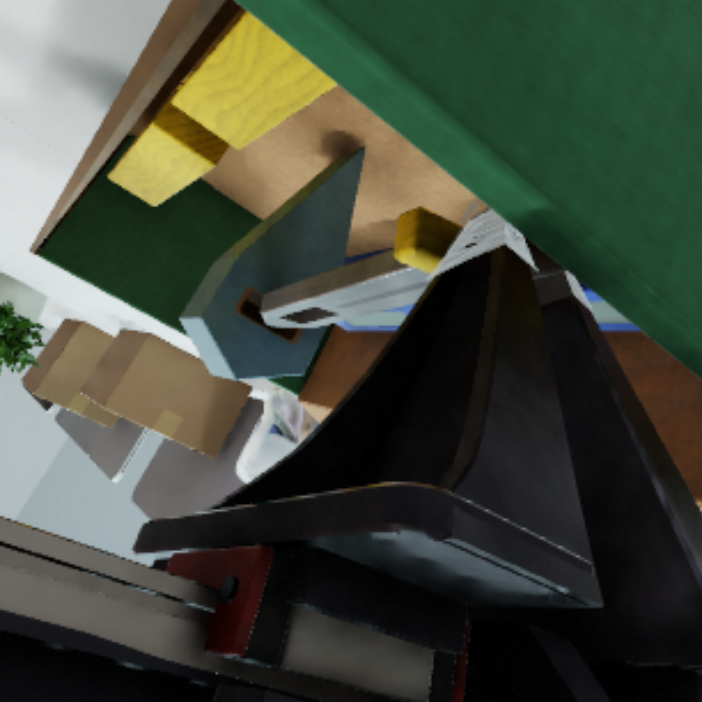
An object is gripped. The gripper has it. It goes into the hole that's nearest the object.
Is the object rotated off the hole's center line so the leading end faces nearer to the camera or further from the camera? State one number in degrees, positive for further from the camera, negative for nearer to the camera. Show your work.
Leading end at (272, 315)
50 mm back along its center line: (362, 289)
If it were straight, that would be at (337, 313)
The difference has a component of 26.3 px further from the camera
At about 3.28 px/mm, that's 26.3 / 3.28 = 8.0 mm
Its tail end leans asin(8.0 / 50) = 9° that way, so its leading end points nearer to the camera
Answer: -9
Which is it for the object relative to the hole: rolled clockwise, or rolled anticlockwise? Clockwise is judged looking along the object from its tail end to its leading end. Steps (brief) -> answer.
Across its leading end, its midline runs from (270, 326) to (274, 305)
Matched to the hole, that would run from (267, 325) to (276, 306)
So it's rolled about 15° anticlockwise
Answer: anticlockwise
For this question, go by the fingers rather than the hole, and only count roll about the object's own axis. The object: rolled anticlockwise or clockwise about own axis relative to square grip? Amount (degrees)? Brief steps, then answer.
Across its leading end, its midline runs from (270, 326) to (274, 305)
Square in the fingers, that would run from (267, 325) to (276, 306)
So it's rolled about 14° anticlockwise
Answer: anticlockwise, 14°
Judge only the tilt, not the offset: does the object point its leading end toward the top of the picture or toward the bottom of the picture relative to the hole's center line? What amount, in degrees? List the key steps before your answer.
Leading end at (272, 315)
50 mm back along its center line: (362, 289)
If it were straight, that would be at (337, 313)
The difference has a component of 23.3 px toward the top of the picture
At about 3.67 px/mm, that's 23.3 / 3.67 = 6.3 mm
Its tail end leans asin(6.3 / 50) = 7° that way, so its leading end points toward the bottom of the picture
Answer: down, 7°
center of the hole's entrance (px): (271, 316)
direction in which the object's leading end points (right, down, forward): [-0.67, 0.25, 0.69]
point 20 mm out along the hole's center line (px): (294, 315)
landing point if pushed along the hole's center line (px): (270, 316)
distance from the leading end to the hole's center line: 0.5 mm
